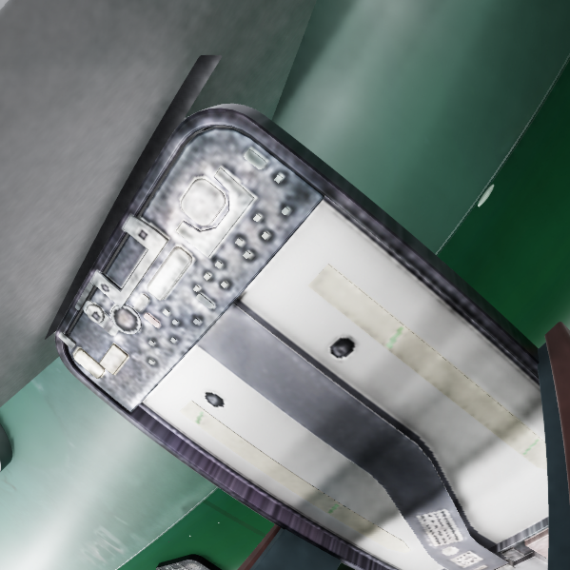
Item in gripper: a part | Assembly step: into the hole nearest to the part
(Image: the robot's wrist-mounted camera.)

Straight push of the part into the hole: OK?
No. Move the part 3.5 mm up in the image and 3.4 mm away from the camera. Then guide it straight in.
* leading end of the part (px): [111, 240]
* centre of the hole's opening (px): [114, 220]
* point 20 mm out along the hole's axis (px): [189, 282]
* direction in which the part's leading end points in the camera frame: [-0.78, -0.62, 0.08]
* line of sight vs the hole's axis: 75 deg
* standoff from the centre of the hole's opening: 3.1 mm
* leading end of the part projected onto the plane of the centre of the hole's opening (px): [100, 231]
